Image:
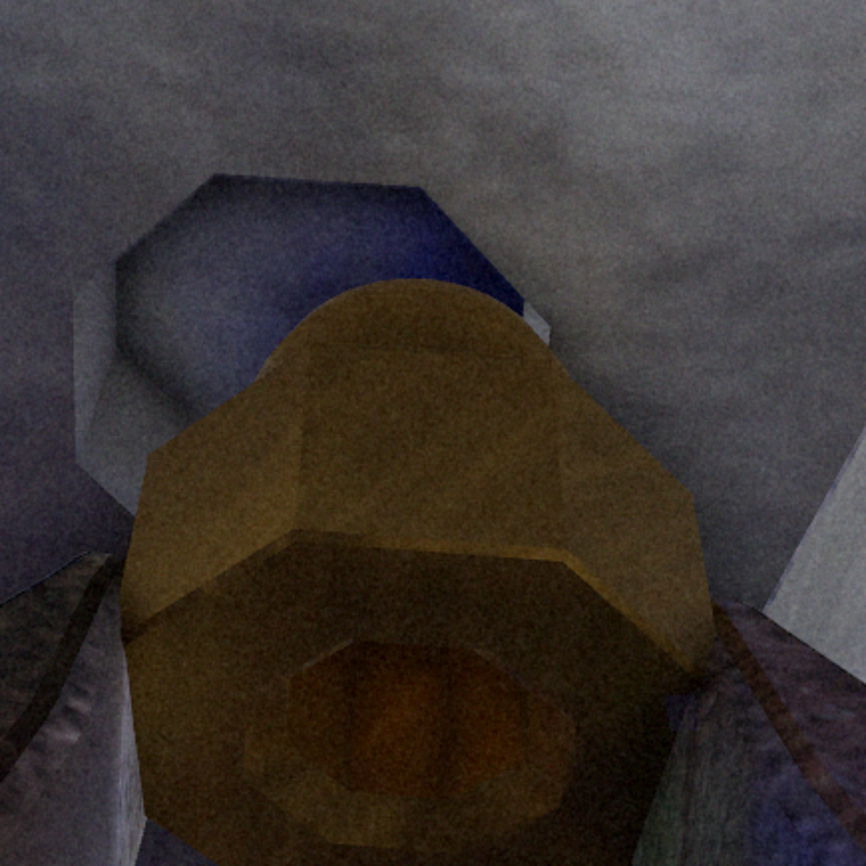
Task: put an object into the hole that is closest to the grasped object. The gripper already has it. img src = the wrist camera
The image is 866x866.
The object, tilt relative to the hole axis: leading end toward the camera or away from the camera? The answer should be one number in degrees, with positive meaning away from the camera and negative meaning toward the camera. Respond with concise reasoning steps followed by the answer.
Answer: If it were straight, the object would be seen about 29° from end-on
It's seen about 40° from end-on
Its back end leans 40 - 29 = 11° away from the camera, so its leading end points toward the camera
So: -11
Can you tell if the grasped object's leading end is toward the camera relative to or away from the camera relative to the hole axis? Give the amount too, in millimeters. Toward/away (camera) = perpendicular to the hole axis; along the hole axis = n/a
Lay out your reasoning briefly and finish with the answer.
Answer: Leading end at (414, 387), hole at (305, 396)
Gap along the axis ≈ 2.4 mm
Pushed straight in, it lands at (414, 363)
Its miss has a component of 40.2 px toward the camera
Scale that way ≈ 17.11 px/mm
Offset = 40.2 / 17.11 = 2.3 mm
So: 2.3 mm toward
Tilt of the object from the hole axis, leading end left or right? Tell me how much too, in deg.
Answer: 0°
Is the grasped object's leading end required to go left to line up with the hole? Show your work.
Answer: Leading end at (414, 387), hole at (305, 396)
Gap along the axis ≈ 2.4 mm
Pushed straight in, it lands at (414, 363)
Its miss has a component of 106.2 px right
Scale that way ≈ 19.52 px/mm
Offset = 106.2 / 19.52 = 5.4 mm
So: yes
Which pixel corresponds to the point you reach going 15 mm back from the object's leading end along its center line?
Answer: (408, 616)
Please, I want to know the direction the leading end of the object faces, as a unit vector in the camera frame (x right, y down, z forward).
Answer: [0.08, -0.60, 0.79]
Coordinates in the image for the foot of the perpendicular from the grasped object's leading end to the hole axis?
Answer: (302, 420)
